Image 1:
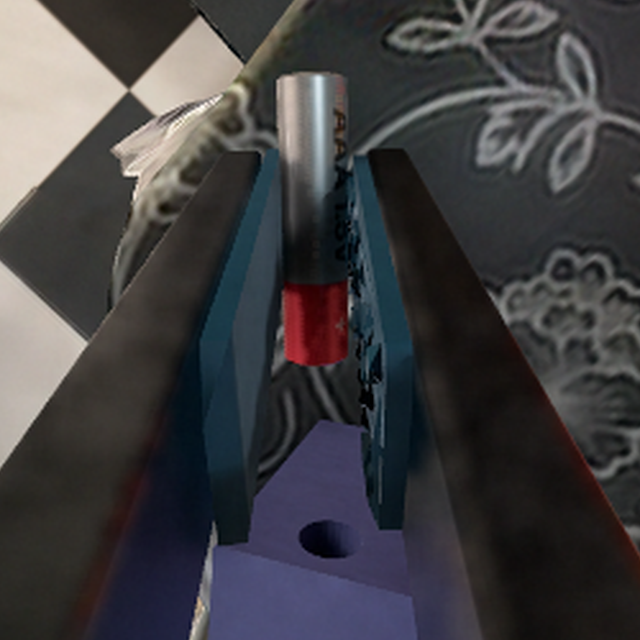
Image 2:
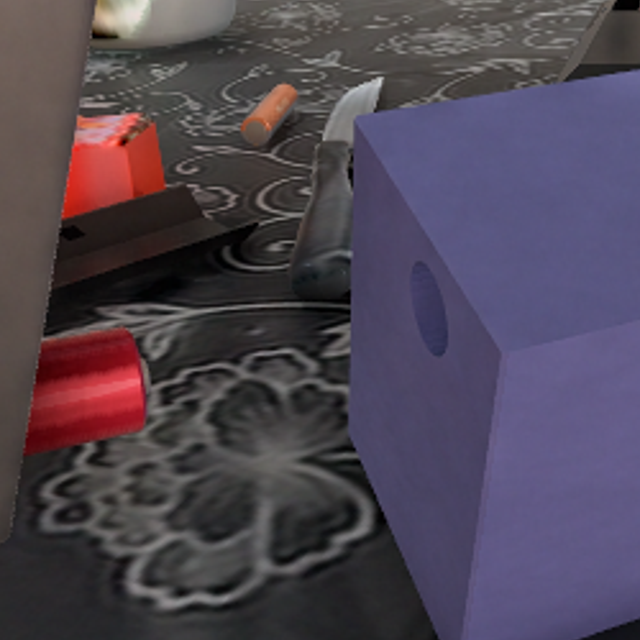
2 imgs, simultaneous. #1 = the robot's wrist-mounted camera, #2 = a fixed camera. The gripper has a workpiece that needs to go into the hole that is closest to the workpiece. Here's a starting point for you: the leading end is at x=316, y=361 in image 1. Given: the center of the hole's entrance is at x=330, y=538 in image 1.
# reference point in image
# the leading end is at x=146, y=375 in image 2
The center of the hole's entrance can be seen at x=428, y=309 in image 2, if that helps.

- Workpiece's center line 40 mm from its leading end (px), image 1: x=312, y=105
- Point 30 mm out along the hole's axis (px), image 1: x=342, y=367
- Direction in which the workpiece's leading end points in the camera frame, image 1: [0.01, 0.98, 0.19]
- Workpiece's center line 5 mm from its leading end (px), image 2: x=94, y=386
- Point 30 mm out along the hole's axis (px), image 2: x=156, y=370
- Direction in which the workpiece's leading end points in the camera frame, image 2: [0.90, -0.14, 0.41]
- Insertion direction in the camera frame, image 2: [0.93, -0.19, 0.31]
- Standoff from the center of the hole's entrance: 31.3 mm
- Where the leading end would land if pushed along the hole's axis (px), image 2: x=442, y=308
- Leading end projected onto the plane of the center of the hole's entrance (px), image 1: x=304, y=544
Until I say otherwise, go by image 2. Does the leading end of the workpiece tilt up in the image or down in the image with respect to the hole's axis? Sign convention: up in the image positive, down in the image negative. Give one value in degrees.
-2
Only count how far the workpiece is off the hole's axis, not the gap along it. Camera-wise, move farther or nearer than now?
Farther
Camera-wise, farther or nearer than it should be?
Nearer
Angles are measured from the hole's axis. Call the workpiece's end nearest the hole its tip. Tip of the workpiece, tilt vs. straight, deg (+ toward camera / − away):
-6°
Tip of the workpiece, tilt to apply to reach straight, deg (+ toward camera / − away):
6°
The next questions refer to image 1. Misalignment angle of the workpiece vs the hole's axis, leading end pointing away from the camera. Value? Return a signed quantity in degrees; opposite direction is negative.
5
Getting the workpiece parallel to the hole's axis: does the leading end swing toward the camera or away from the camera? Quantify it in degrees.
Toward, 5°
